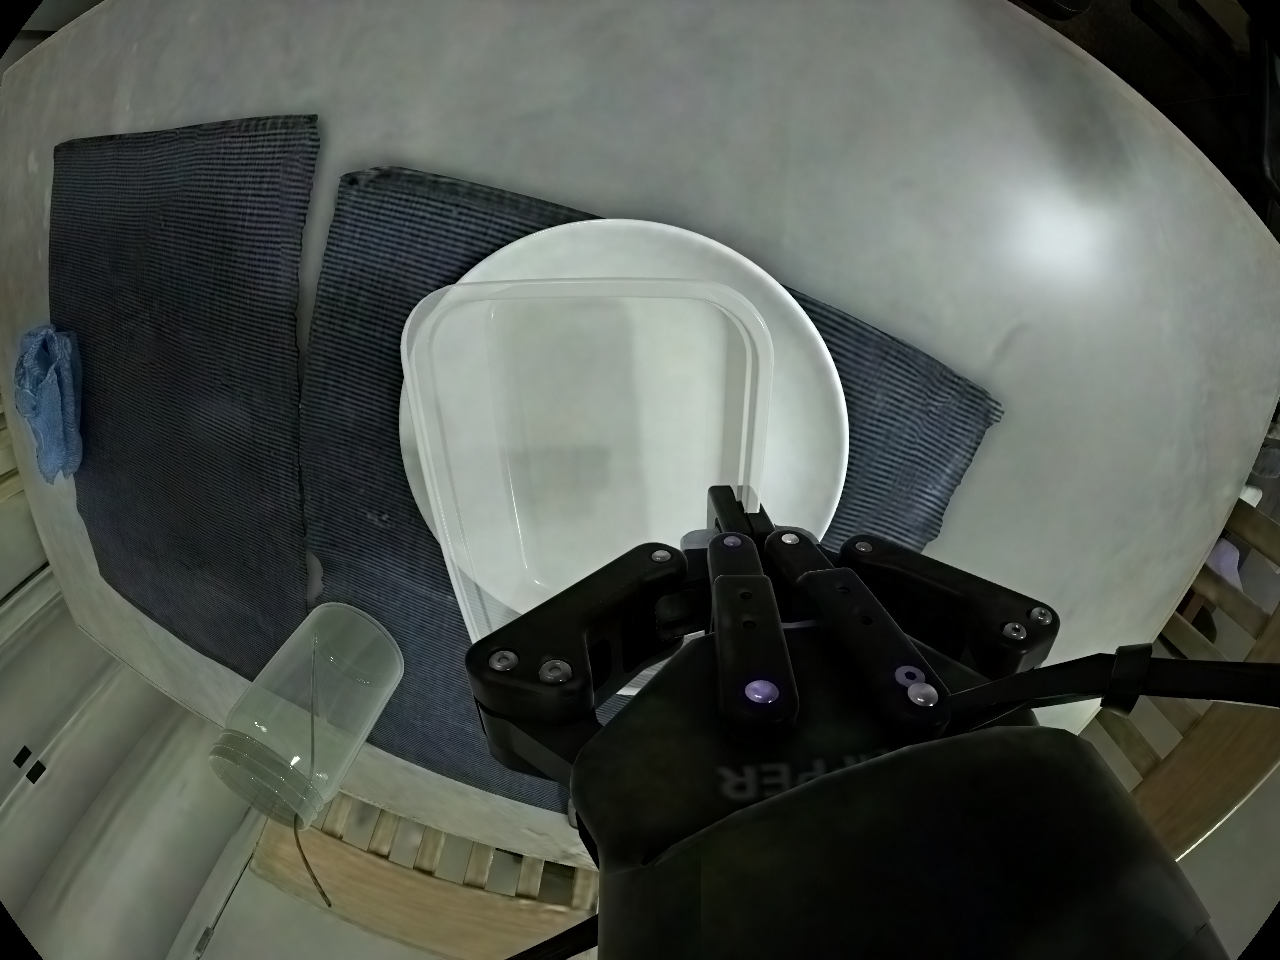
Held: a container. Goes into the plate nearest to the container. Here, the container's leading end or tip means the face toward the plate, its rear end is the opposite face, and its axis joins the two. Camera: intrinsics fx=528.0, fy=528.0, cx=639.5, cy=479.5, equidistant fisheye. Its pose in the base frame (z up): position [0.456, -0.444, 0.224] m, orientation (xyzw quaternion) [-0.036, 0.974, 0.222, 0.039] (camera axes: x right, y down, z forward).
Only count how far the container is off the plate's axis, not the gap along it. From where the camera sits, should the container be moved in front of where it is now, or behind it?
behind

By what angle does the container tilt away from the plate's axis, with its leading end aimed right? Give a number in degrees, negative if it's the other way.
-2

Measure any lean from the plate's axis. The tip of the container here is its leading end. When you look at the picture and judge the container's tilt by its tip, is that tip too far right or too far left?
The tip is too far left.

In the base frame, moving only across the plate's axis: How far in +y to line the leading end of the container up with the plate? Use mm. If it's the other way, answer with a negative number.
8

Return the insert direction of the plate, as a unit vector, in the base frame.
[0.00, 0.00, -1.00]

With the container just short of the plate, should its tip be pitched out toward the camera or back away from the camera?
Back away from the camera

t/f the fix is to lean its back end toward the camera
true

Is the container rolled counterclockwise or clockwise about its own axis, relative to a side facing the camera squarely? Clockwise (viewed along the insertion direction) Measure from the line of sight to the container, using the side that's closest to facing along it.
Counterclockwise

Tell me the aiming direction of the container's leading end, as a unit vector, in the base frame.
[0.02, -0.08, -1.00]

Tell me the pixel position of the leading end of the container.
[611, 463]

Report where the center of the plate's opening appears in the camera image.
[613, 467]

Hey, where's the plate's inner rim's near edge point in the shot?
[691, 245]

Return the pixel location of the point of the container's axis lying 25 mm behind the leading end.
[602, 498]

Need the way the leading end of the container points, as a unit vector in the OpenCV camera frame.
[0.08, -0.50, 0.86]

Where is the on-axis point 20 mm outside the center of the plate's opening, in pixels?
[606, 488]

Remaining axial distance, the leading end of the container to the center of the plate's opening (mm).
15 mm

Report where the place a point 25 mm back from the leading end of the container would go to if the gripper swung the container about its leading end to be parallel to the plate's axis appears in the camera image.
[601, 493]

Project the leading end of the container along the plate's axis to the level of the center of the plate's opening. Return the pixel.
[616, 449]
